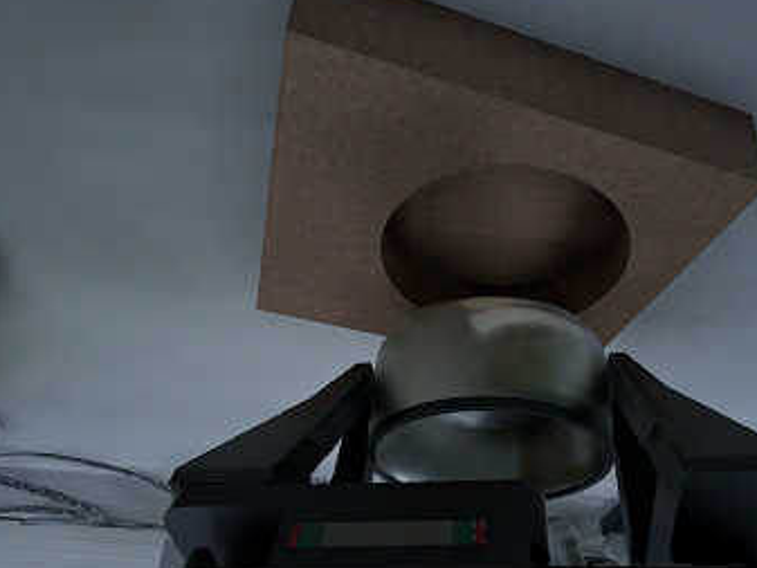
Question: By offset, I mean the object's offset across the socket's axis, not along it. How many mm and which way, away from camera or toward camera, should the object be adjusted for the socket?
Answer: 26 mm toward the camera.
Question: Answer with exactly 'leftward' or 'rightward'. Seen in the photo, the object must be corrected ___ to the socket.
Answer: rightward
